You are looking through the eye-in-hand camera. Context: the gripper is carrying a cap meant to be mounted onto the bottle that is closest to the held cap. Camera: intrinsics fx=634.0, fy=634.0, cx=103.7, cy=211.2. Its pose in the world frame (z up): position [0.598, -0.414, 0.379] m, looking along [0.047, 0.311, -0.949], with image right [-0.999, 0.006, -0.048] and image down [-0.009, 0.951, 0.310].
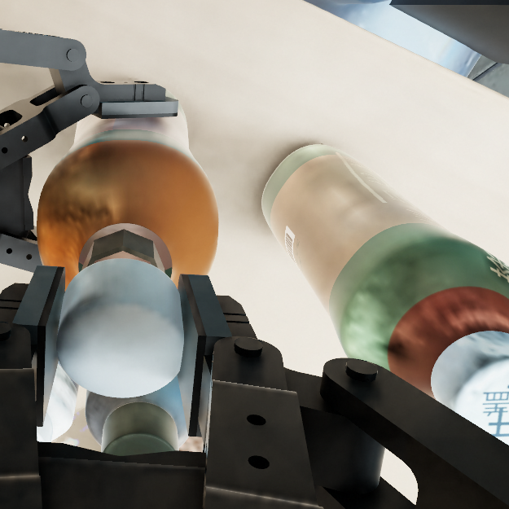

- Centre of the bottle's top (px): (122, 286)
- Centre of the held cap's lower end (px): (122, 305)
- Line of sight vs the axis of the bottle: 25°
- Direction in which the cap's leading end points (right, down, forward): [0.04, -0.50, 0.86]
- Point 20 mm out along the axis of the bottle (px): (120, 320)
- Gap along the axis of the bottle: 18.6 mm
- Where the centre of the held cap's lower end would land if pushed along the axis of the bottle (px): (123, 275)
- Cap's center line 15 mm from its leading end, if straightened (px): (120, 335)

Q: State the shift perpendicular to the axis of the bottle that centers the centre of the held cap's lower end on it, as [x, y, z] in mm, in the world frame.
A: [0.4, 3.5, 0.0]

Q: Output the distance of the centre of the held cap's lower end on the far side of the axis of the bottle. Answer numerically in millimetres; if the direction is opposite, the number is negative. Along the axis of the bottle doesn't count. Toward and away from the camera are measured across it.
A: -3.5

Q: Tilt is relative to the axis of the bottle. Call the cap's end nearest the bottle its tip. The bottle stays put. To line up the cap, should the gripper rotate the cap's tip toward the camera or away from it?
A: Rotate the tip 12° away from the camera.

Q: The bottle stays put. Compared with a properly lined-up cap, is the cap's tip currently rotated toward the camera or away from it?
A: The tip is rotated 12° toward the camera.

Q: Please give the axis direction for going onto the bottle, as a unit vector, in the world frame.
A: [0.00, 0.00, -1.00]
